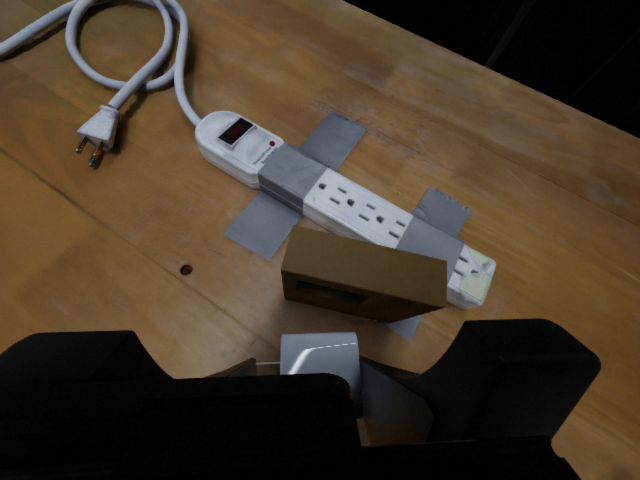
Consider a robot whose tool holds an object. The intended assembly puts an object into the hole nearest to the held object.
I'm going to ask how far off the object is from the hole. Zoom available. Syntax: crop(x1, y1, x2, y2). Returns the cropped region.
crop(260, 250, 410, 400)
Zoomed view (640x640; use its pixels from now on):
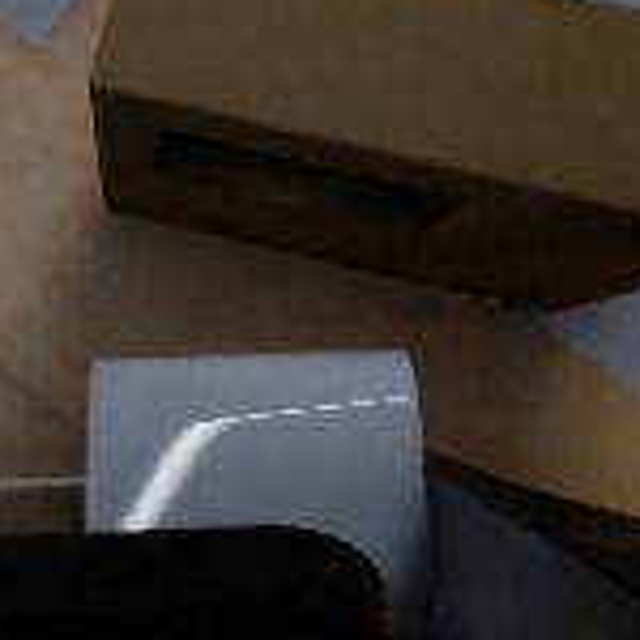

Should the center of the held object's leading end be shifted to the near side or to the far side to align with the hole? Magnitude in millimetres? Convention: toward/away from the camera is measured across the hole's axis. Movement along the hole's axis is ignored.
Unclear from this view: probably between 14 mm to the near side and 3 mm to the near side. A closer look or another angle would help.

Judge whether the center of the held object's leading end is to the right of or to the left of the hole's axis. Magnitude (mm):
2 mm left

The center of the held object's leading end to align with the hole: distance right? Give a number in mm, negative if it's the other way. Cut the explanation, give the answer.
+2

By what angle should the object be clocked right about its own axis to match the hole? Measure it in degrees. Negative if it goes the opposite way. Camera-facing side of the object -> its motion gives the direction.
+3

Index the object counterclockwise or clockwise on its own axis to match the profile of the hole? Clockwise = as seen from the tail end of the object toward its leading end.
clockwise

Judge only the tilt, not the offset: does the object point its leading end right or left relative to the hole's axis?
left

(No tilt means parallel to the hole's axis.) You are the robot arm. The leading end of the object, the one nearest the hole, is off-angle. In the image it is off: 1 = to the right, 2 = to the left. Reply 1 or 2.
2
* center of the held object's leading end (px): (248, 356)
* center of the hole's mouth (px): (298, 185)
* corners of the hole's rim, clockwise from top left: (156, 127), (469, 199), (419, 234), (152, 173)
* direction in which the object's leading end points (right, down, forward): [-0.04, -0.92, 0.40]
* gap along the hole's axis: 23 mm
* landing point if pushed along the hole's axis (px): (281, 191)
